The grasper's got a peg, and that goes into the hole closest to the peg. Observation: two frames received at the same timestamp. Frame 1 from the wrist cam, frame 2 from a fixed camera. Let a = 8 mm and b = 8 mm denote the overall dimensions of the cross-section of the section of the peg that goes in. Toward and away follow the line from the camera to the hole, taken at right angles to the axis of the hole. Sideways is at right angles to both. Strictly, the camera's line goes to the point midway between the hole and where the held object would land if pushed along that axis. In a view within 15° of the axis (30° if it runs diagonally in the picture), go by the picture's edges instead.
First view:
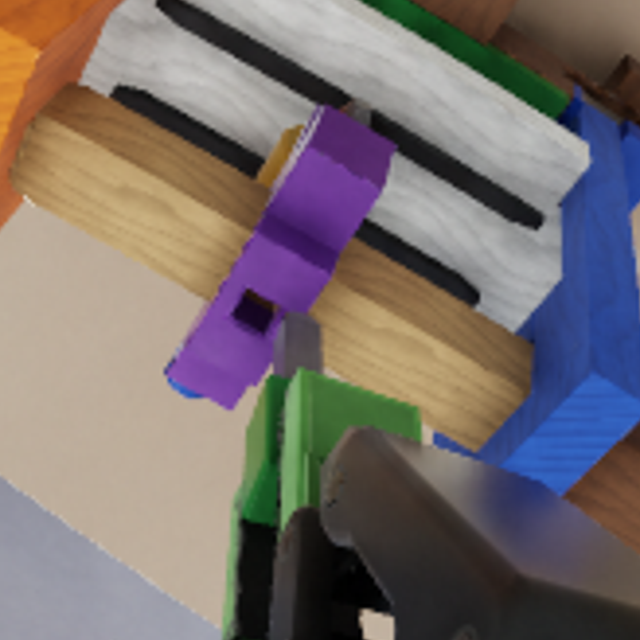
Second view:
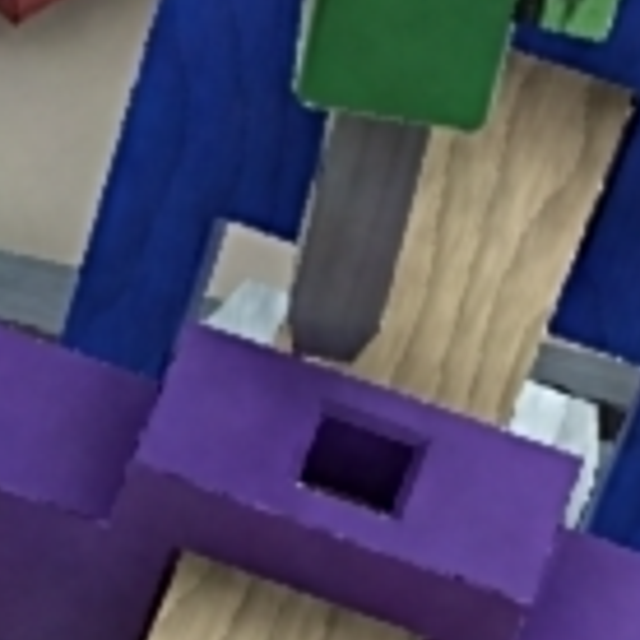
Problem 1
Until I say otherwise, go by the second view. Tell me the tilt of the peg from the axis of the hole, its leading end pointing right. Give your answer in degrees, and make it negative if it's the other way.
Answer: 5
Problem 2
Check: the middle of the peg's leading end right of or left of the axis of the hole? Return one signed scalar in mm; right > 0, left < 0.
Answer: -6.0
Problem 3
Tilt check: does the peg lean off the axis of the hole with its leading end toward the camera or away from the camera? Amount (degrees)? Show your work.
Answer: Leading end at (324,344)
30 mm back along its center line: (396,55)
If it were straight, that would be at (409,104)
The difference has a component of 48.1 px away from the camera
At about 8.65 px/mm, that's 48.1 / 8.65 = 5.6 mm
Its tail end leans asin(5.6 / 30) = 11° that way, so its leading end points toward the camera
So: 11° toward
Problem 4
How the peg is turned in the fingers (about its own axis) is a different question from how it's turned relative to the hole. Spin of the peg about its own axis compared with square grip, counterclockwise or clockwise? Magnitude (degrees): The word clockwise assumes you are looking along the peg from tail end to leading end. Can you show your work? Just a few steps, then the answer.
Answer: Across its leading end, its midline runs from (290,338) to (358,350)
Square in the fingers, that would run from (290,337) to (358,352)
So it's rolled about 5° counterclockwise
So: 5° counterclockwise
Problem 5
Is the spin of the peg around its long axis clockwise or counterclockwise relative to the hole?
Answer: counterclockwise
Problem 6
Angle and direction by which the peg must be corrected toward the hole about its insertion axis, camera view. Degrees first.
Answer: 11° clockwise
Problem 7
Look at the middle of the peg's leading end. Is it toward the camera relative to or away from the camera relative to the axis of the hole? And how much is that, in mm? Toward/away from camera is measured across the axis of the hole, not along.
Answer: 8.0 mm away
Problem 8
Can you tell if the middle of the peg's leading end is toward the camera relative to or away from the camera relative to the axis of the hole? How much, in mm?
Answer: 8.0 mm away
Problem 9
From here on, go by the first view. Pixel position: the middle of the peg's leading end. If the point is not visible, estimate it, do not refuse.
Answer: (297,322)
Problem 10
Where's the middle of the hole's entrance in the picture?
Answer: (255,314)
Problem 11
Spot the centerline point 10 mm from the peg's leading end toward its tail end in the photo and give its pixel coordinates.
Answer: (297,351)
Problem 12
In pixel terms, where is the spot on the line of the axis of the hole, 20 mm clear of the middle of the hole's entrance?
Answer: (231,370)
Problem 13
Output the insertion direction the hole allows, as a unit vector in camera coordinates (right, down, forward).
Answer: [0.21, -0.59, 0.78]
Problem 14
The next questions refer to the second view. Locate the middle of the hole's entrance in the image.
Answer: (358,458)
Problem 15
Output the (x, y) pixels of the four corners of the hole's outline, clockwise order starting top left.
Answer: (321,402), (424,438), (395,514), (290,477)
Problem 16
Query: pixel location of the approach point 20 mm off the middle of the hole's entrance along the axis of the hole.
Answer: (415,303)
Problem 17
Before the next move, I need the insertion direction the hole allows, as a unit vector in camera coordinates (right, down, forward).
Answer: [-0.06, 0.56, 0.82]
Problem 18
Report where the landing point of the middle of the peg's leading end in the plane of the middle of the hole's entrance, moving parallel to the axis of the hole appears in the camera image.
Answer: (315,371)
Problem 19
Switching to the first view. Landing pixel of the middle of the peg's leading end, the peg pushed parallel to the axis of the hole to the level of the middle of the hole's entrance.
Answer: (300,312)
